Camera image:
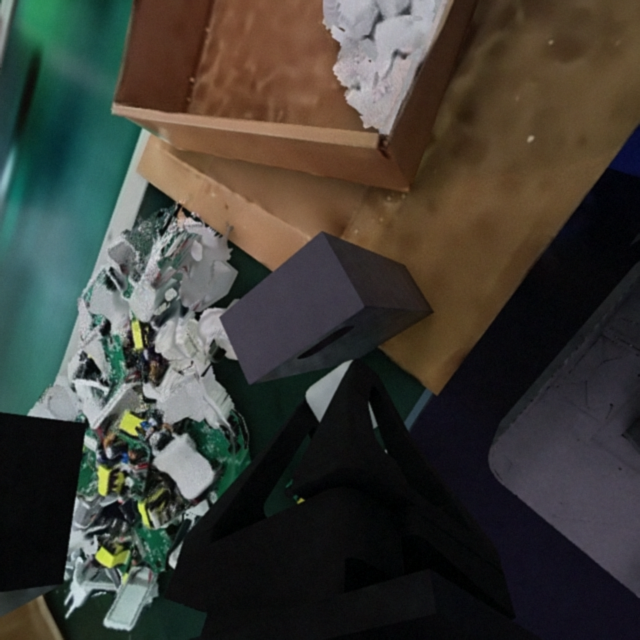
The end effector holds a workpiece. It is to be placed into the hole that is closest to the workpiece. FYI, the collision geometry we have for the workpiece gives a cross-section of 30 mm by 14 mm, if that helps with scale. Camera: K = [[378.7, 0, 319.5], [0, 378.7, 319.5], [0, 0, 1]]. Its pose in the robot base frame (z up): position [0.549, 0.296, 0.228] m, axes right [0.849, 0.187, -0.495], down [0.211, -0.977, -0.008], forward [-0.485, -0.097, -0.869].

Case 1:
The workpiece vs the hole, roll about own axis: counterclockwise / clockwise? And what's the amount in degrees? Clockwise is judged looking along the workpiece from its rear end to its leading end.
clockwise, 4°

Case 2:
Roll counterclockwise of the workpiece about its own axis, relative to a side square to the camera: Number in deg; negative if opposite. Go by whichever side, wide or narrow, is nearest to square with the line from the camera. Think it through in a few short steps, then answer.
Across its leading end, its midline runs from (307, 389) to (351, 358)
Square to the camera, that would run from (303, 389) to (353, 358)
So it's rolled about 25° counterclockwise
=> 25

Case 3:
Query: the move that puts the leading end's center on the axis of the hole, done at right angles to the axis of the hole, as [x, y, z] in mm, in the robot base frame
[3.1, 3.0, -2.8]

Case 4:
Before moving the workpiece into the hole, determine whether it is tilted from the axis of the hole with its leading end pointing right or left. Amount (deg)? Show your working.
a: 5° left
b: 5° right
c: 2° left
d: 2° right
Leading end at (328, 374)
10 mm back along its center line: (340, 393)
If it were straight, that would be at (339, 394)
The difference has a component of 1.9 px right
At about 2.24 px/mm, that's 1.9 / 2.24 = 0.8 mm
Its rear end leans asin(0.8 / 10) = 5° that way, so its leading end points left
=> a

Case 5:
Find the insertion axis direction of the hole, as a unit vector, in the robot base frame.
[-0.69, 0.72, 0.00]

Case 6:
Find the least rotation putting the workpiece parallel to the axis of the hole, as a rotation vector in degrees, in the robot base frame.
[-2, -2, -4]
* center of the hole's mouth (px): (325, 342)
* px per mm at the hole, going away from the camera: 0.4
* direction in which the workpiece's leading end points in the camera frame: [-0.52, -0.81, 0.26]
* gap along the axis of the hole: 13.7 mm
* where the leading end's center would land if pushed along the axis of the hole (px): (315, 347)
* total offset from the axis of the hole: 5.1 mm
